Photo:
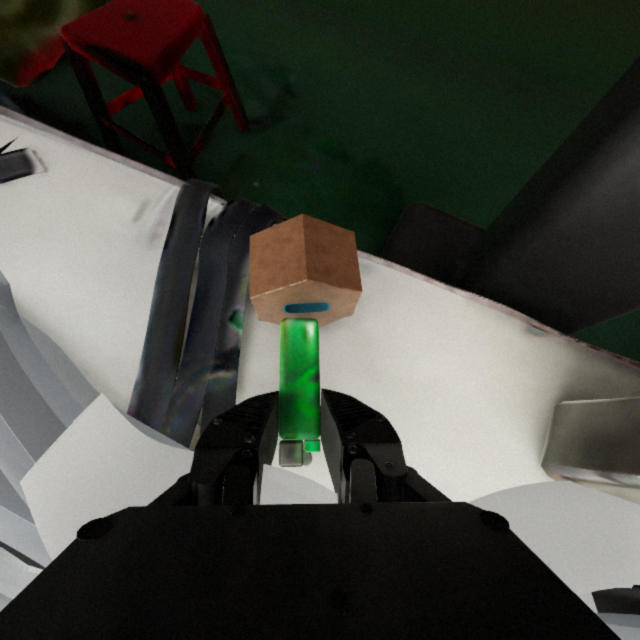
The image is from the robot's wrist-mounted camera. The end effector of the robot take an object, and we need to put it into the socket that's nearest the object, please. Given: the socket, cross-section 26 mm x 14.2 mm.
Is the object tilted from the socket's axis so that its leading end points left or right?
right

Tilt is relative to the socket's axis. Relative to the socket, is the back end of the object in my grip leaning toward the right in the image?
No

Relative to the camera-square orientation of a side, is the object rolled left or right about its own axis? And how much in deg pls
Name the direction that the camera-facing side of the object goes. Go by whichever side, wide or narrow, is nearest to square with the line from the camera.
1° right

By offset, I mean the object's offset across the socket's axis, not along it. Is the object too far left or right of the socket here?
left

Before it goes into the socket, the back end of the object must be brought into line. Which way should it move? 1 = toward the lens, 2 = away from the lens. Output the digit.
1

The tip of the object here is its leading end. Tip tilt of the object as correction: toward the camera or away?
As correction, the tip should be tilted 4° away from the camera.

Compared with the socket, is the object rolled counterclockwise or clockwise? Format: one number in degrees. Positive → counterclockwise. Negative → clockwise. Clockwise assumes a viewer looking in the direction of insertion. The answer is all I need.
-2

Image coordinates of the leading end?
[299, 319]

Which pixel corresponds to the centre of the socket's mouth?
[306, 308]

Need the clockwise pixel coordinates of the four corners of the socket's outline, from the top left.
[284, 304], [328, 302], [327, 311], [285, 313]

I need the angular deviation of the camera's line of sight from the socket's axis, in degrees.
68

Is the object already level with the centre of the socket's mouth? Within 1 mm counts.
no

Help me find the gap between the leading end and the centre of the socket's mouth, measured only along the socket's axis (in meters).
0.0060

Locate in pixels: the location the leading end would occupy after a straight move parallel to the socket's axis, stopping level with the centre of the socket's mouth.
[299, 310]

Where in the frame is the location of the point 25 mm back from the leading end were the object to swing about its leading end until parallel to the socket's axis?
[302, 359]
